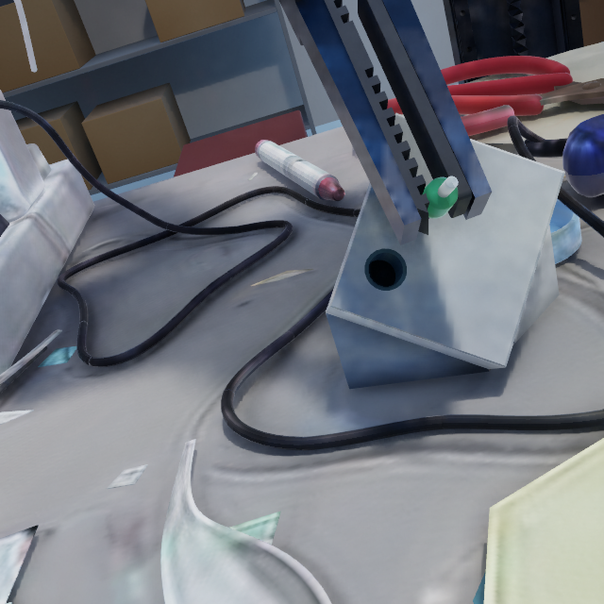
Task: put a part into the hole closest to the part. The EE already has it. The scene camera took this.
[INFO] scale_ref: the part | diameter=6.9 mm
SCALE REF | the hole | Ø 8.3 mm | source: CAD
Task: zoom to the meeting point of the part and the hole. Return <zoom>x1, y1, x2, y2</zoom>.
<zoom>330, 150, 520, 340</zoom>
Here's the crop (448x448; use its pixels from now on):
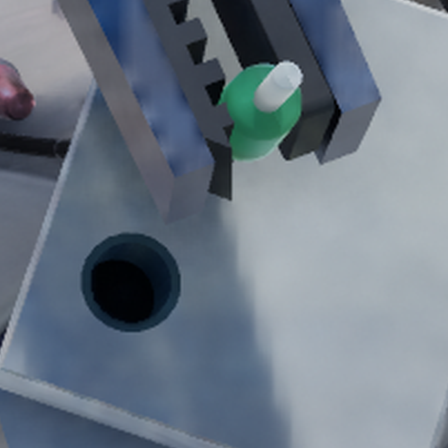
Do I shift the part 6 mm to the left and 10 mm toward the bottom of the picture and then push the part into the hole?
Yes. It's already straight, so go ahead.
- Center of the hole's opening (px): (131, 282)
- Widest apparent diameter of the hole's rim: 82 px
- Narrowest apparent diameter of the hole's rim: 79 px
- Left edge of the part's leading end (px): (204, 124)
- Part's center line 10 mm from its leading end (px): (268, 96)
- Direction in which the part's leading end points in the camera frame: [-0.03, 0.10, 0.99]
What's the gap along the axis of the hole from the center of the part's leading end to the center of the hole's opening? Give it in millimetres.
Can't tell exactly when looking along the axis: probably 14 to 33 mm. A look from the side would help.
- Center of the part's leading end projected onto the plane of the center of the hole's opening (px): (186, 189)
